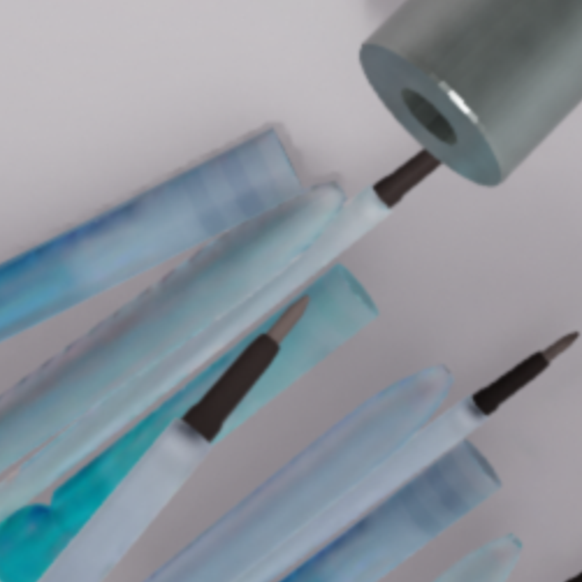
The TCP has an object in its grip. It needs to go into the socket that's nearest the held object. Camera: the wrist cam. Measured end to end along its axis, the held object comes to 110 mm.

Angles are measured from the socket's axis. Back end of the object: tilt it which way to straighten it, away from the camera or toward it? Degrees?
Away from the camera, 6.2°
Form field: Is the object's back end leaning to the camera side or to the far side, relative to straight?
The back end leans 6.2° to the camera side.
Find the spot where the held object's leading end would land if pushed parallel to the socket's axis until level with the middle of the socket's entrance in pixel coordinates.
(457, 143)
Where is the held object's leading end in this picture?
(308, 295)
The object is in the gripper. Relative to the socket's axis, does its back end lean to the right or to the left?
Right
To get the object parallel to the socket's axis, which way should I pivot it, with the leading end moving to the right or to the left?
Right
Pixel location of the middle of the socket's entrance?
(429, 116)
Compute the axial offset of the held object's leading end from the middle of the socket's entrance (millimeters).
25.1
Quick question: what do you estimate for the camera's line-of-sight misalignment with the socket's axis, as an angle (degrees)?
73.9
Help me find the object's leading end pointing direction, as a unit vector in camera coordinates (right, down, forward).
[0.63, -0.76, 0.16]
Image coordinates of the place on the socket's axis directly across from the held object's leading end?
(280, 268)
